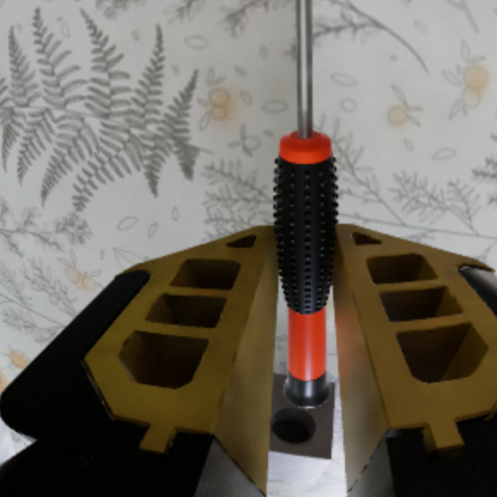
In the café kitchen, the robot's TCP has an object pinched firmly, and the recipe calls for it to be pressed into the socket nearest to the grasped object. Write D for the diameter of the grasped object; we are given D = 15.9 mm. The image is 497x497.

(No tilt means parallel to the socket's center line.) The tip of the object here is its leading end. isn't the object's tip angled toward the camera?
no
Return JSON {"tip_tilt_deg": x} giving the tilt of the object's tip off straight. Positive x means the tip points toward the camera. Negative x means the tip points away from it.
{"tip_tilt_deg": -6}
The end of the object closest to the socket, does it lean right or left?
It leans right.
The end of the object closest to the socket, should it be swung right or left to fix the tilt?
It should be swung left.
